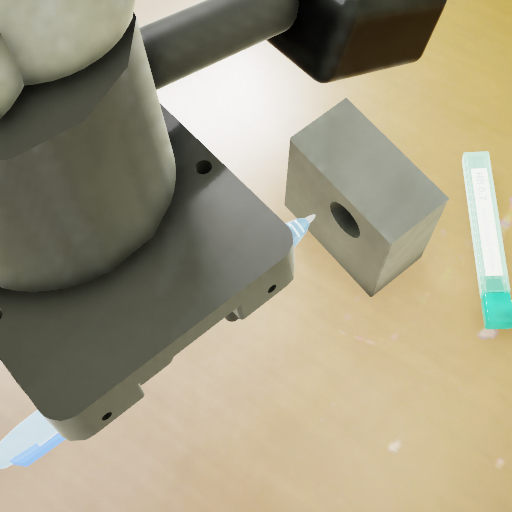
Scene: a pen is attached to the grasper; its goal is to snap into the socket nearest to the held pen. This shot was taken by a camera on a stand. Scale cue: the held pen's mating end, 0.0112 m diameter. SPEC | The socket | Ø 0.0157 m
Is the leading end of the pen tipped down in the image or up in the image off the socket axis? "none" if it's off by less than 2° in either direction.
none
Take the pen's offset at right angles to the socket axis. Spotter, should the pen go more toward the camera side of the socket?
No
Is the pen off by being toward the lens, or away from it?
Toward the lens, 1.7 mm.
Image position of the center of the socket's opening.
[344, 219]
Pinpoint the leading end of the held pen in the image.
[314, 215]
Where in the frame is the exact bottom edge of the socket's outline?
[358, 237]
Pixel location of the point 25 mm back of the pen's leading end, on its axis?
[260, 256]
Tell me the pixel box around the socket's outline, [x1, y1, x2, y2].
[330, 201, 359, 237]
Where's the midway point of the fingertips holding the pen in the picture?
[142, 358]
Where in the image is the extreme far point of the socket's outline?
[338, 224]
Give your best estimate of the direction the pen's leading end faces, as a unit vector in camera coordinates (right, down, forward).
[0.77, -0.59, 0.25]
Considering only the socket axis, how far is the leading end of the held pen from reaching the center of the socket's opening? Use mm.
8.5 mm
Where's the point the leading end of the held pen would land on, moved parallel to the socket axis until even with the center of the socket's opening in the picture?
[332, 201]
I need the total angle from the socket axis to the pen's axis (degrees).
1
